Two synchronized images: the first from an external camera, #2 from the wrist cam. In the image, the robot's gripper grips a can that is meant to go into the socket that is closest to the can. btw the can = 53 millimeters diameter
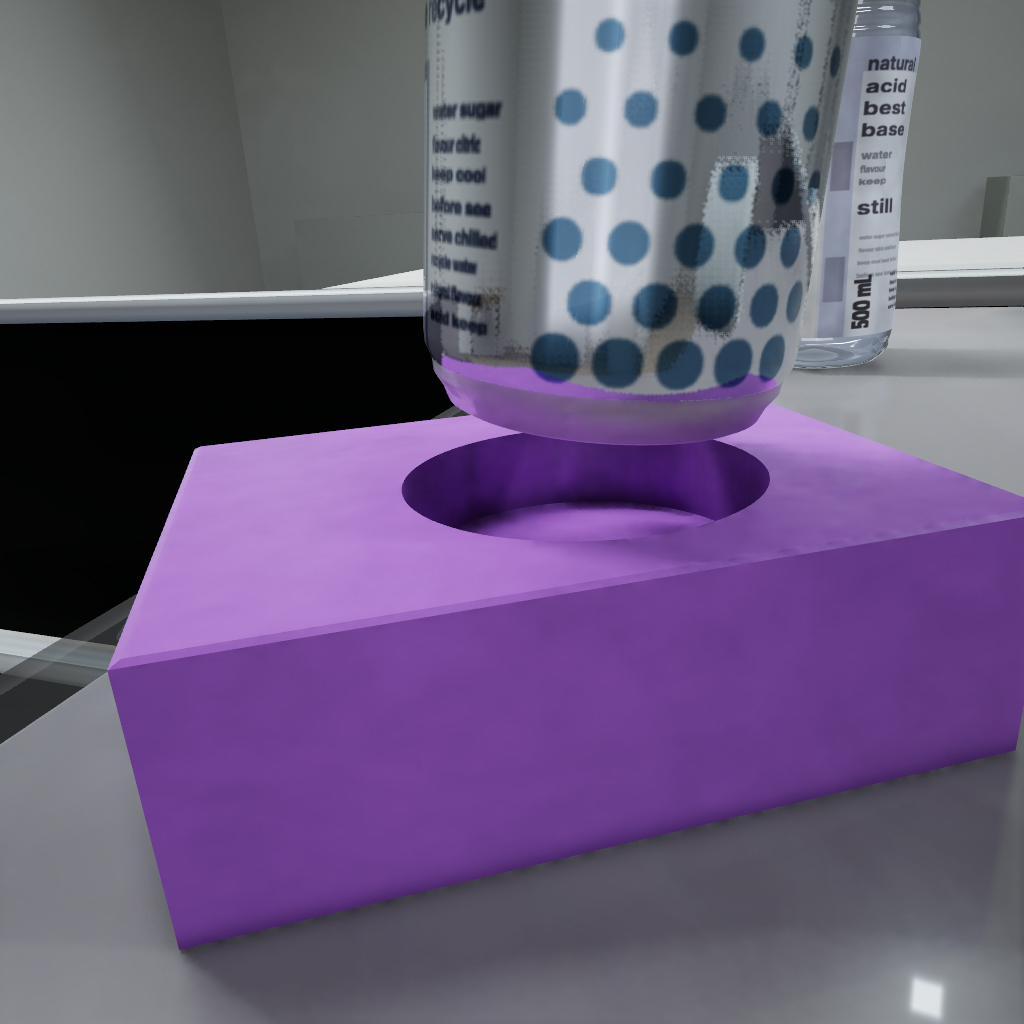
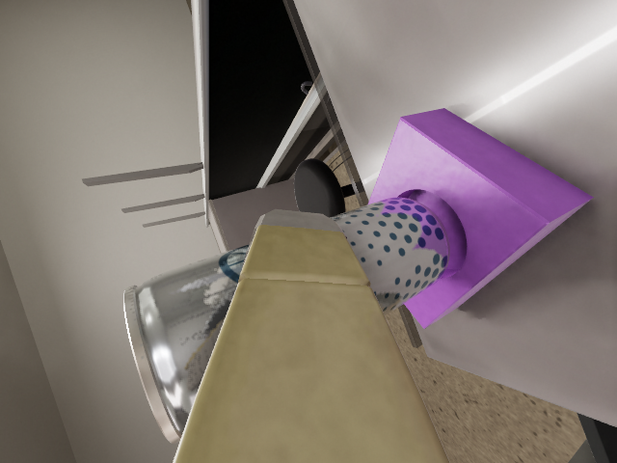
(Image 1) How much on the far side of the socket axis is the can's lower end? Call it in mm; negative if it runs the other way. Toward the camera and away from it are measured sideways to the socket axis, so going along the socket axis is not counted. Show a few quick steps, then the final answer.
Image 1: leading end at (601, 402), socket at (581, 473)
Image 2: leading end at (412, 239), socket at (421, 234)
Let g be the gap along the axis, d the offset away from image 1's camera, and s the offset to the right in image 1
s ≈ 3.2 mm
In image 1 it looks 10.4 mm out along the axis: 0.95 g + 0.3 d = 10.4
In image 2 it looks -0.1 mm across the axis (down is positive): -1.0 d - 0.08 s = -0.1
Solving: g = 11.0 mm, d = -0.2 mm
Answer: -0.2
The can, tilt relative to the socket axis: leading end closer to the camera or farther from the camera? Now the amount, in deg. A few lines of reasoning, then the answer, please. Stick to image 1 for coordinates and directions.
If it were straight, the can would be seen about 77° from end-on
It's seen about 76° from end-on
Its back end leans 77 - 76 = 1° closer to the camera, so its leading end points farther from the camera
Answer: 1° farther
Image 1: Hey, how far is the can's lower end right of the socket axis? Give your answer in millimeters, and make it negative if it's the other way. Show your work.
Leading end at (601, 402), socket at (581, 473)
Gap along the axis ≈ 11.0 mm
Pushed straight in, it lands at (602, 472)
Its miss has a component of 20.6 px right
Scale that way ≈ 6.52 px/mm
Offset = 20.6 / 6.52 = 3.2 mm
Answer: 3.2
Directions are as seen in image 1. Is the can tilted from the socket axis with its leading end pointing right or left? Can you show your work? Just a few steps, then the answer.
Leading end at (601, 402)
50 mm back along its center line: (634, 18)
If it were straight, that would be at (593, 20)
The difference has a component of 41.2 px right
At about 7.89 px/mm, that's 41.2 / 7.89 = 5.2 mm
Its back end leans asin(5.2 / 50) = 6° that way, so its leading end points left
Answer: Left
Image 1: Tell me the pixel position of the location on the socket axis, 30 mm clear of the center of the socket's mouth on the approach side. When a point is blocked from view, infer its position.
(575, 271)
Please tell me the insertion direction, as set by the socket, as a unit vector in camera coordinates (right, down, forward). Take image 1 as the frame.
[0.06, 0.94, 0.34]
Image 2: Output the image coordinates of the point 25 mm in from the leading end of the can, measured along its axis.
(381, 253)
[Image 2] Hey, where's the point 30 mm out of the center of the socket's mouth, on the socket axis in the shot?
(383, 251)
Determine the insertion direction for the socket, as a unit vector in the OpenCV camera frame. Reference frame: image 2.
[0.87, -0.31, 0.38]
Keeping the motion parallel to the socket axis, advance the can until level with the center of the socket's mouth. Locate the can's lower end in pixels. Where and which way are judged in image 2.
(425, 233)
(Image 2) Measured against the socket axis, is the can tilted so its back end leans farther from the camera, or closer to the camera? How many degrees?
6° closer
